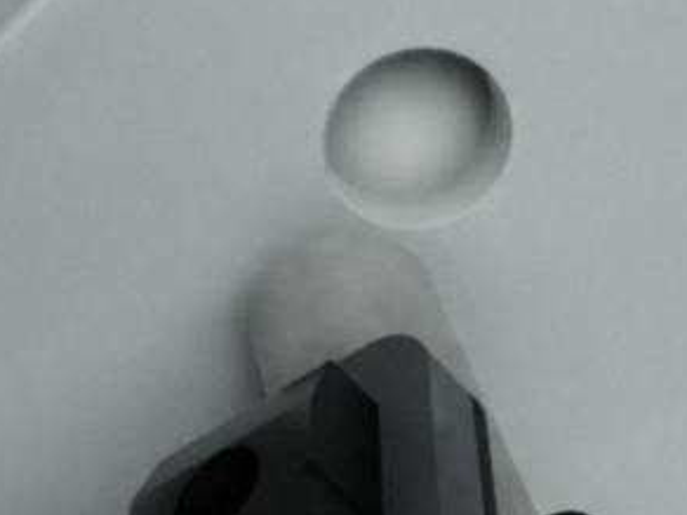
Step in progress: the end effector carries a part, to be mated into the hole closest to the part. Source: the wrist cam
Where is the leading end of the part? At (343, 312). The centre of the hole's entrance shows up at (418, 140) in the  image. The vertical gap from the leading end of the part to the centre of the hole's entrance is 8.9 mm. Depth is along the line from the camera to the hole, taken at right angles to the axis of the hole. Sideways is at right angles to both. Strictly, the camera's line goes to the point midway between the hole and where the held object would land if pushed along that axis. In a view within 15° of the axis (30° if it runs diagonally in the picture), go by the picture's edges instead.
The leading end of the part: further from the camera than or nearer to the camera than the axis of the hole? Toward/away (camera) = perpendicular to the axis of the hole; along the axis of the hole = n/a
further
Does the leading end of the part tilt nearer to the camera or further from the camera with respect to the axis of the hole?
nearer
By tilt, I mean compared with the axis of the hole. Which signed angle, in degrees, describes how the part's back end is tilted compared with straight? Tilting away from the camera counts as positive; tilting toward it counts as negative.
+6°
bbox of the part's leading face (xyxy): [250, 231, 434, 389]
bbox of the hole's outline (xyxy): [323, 49, 511, 228]
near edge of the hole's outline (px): (384, 57)
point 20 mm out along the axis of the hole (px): (470, 234)
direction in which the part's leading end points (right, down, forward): [-0.25, -0.43, 0.87]
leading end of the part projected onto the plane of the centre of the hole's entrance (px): (327, 266)
